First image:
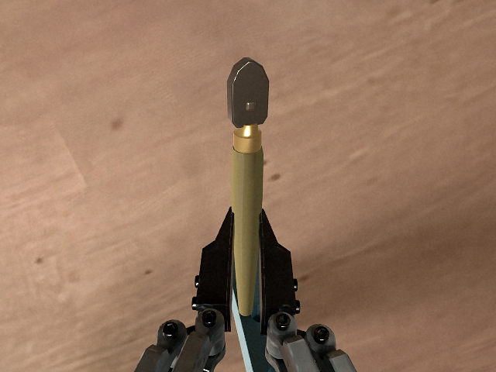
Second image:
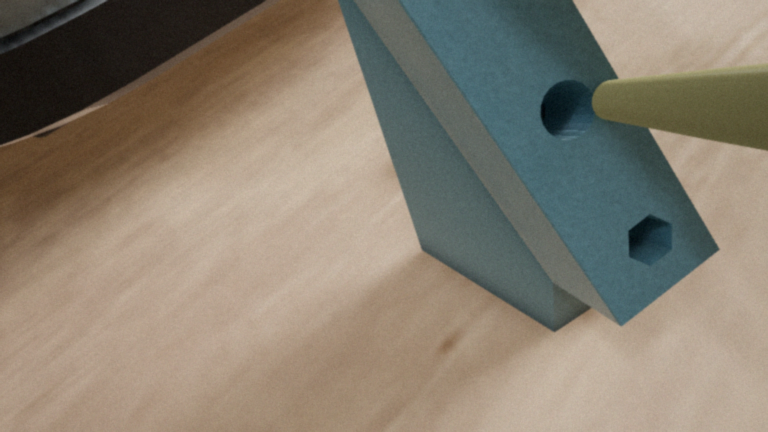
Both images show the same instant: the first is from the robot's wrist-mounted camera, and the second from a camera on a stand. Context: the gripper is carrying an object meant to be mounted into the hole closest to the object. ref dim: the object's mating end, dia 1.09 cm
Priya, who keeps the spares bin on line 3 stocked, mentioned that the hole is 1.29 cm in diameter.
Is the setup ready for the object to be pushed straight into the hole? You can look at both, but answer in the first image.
Not yet. Swing the object's rear end 4° to the near side, pivoting on its leading end. Move the object 9.6 mm right and 1.6 mm to the near side. Then slide it straight in.

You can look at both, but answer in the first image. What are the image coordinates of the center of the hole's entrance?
(261, 313)

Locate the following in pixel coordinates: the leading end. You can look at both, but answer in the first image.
(245, 310)

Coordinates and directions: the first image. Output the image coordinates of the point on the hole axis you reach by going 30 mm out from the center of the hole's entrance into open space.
(262, 283)

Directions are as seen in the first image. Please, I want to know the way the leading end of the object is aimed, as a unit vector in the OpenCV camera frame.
[-0.01, 0.82, 0.57]

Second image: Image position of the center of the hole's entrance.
(568, 110)

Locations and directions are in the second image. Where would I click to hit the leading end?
(609, 99)

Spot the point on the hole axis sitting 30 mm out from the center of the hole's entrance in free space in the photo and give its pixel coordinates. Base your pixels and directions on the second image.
(660, 105)

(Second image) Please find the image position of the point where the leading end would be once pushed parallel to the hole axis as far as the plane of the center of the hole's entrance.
(608, 100)

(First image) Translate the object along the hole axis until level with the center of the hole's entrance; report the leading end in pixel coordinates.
(245, 310)

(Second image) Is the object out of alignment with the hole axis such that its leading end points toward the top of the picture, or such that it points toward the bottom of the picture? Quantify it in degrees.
Up, 4°

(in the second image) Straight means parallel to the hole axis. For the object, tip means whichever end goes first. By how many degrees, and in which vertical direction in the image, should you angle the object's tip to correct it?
4° down
